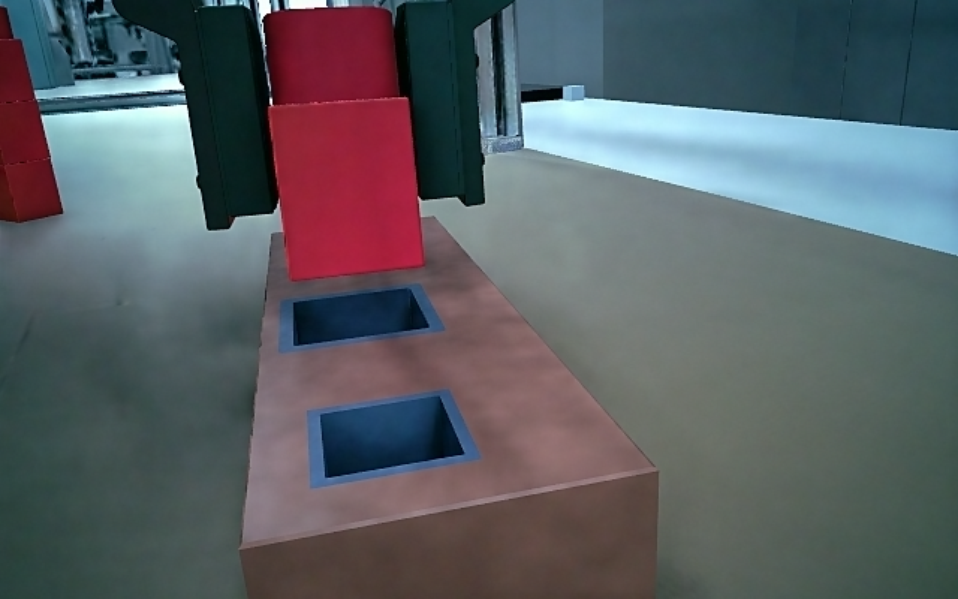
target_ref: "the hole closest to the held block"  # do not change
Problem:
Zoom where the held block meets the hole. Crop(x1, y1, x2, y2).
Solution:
crop(150, 0, 740, 590)
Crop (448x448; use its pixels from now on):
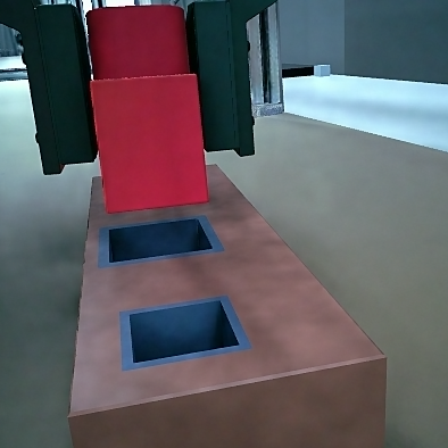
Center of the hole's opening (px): (157, 238)
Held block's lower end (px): (155, 201)
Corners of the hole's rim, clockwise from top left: (108, 229), (197, 218), (213, 248), (109, 262)
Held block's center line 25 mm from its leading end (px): (147, 124)
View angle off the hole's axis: 70.6 degrees
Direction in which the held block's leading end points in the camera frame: [0.08, 0.98, 0.19]
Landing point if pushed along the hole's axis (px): (159, 238)

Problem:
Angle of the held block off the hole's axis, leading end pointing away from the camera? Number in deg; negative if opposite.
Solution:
-8.0

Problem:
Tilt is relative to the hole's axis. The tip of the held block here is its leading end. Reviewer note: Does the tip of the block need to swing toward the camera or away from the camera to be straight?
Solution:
The tip needs to swing 8.0° away from the camera.

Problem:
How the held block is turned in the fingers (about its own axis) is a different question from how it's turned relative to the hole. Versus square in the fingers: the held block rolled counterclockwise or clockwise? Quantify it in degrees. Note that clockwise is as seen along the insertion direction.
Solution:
1.4 degrees counterclockwise

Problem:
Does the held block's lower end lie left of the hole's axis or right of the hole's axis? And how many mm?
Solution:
0.7 mm right

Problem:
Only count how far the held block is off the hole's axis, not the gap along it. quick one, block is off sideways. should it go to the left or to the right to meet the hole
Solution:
to the left
